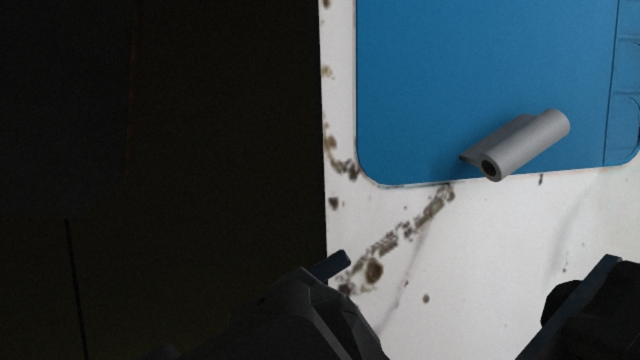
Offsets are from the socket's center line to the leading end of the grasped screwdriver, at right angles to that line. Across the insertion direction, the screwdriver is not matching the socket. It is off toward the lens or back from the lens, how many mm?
Toward the lens, 6.0 mm.
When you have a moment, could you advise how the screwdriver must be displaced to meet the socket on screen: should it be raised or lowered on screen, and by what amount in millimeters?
Lowered, 3.4 mm
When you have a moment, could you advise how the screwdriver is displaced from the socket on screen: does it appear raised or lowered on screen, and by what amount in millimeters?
Raised, 3.4 mm
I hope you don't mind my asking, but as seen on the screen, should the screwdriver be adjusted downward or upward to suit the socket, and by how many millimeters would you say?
Downward, 3.4 mm
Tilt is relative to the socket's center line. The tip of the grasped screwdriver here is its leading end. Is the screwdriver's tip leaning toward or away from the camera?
It's leaning toward the camera.
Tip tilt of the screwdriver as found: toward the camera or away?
As found, the tip is tilted 12° toward the camera.
